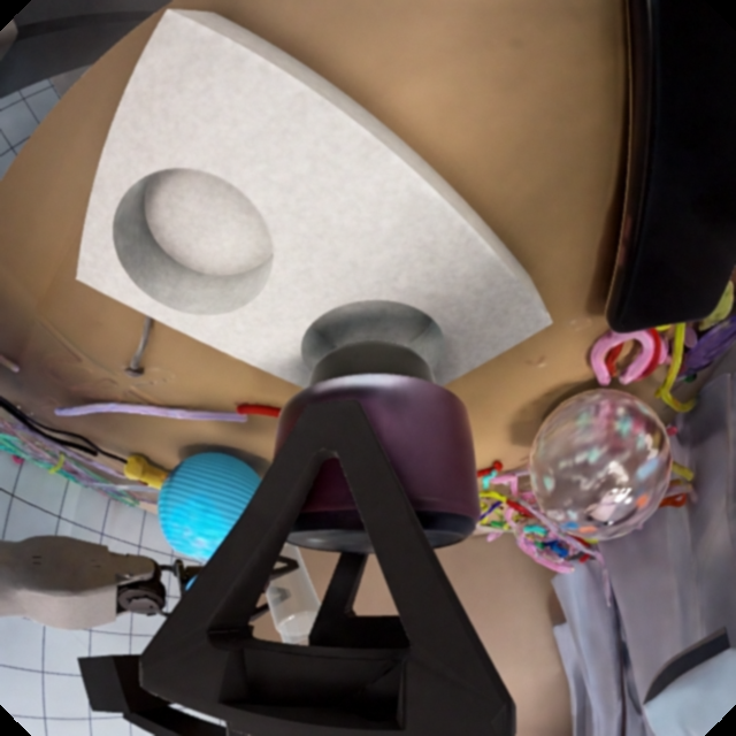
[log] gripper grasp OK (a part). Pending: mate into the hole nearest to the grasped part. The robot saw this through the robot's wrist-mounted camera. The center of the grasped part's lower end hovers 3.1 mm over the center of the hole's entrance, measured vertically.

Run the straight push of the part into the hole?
No. Shift the part 10 mm toward the viewer. Then slide it straight in.

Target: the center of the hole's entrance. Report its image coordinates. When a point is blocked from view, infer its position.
(372, 353)

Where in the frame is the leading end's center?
(371, 376)

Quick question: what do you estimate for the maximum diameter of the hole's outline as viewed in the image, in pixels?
144 px

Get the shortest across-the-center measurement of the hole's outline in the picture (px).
92 px

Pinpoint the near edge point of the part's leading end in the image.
(370, 337)

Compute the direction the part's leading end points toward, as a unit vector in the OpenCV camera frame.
[0.00, -0.80, 0.59]

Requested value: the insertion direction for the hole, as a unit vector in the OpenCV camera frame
[-0.01, -0.80, 0.60]

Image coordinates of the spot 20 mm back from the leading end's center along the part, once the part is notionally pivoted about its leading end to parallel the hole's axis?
(372, 420)

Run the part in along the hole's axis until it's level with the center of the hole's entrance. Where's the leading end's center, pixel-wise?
(371, 369)

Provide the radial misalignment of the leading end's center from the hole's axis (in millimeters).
10 mm
